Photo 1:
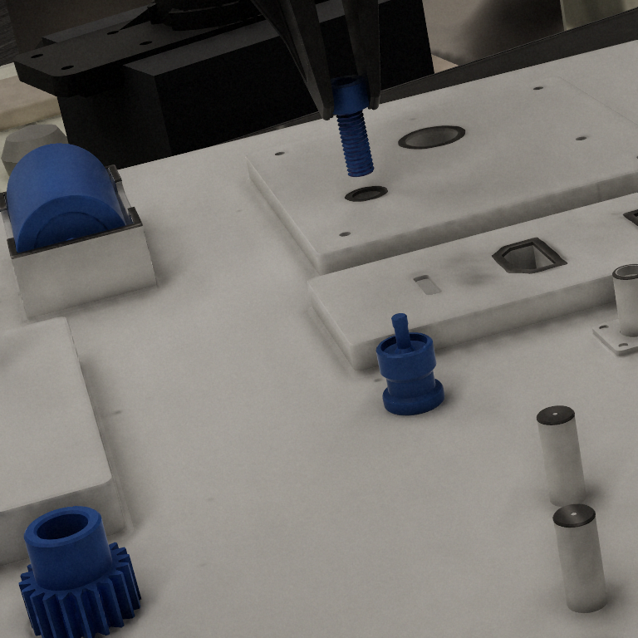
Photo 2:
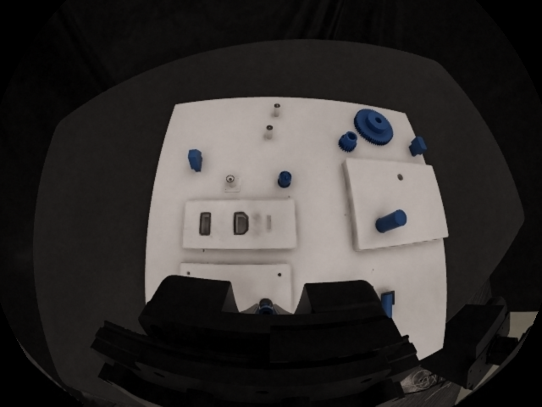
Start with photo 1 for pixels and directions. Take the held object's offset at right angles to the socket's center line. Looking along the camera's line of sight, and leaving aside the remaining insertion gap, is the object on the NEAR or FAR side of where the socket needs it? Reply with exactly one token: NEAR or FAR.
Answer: FAR
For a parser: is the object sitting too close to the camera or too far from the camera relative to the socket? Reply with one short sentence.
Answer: It is too far from the camera.
